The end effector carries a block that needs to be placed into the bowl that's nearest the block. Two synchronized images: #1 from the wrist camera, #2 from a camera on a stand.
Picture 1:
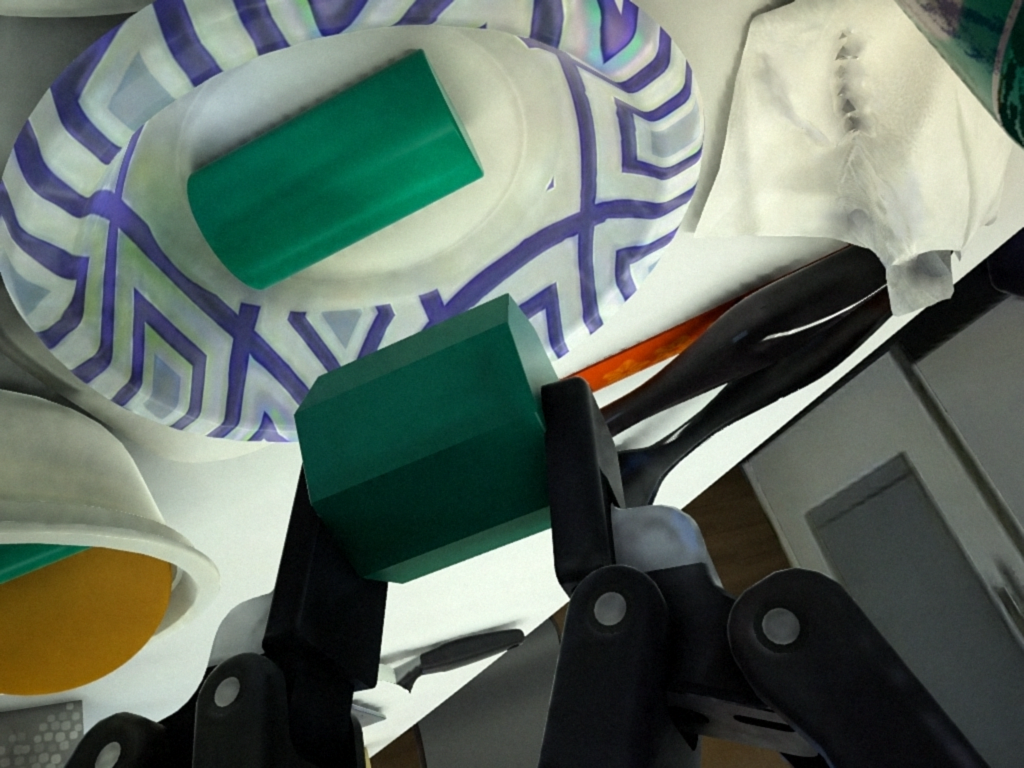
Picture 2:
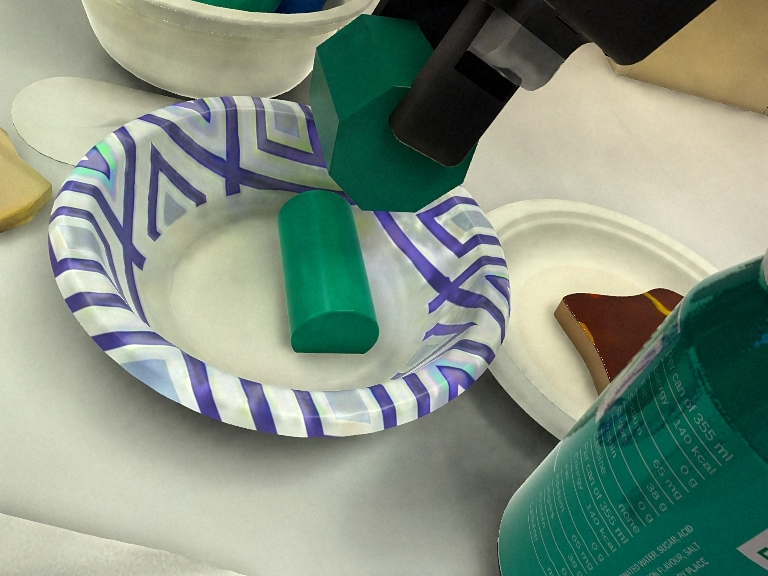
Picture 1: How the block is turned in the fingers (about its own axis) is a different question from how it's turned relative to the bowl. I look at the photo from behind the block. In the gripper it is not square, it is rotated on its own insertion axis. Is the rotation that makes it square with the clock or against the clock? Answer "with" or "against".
against
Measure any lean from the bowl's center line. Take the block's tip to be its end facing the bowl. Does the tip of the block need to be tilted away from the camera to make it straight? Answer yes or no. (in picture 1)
yes
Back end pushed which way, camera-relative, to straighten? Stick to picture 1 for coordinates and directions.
Toward the camera.
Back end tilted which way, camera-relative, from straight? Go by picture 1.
Away from the camera.
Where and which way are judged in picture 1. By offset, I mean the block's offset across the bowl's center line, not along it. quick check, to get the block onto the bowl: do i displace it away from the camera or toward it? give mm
away from the camera, 16 mm
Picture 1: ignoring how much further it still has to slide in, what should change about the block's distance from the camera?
make it farther
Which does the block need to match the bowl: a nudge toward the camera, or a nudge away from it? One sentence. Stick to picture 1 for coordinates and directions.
It needs a nudge away from the camera.
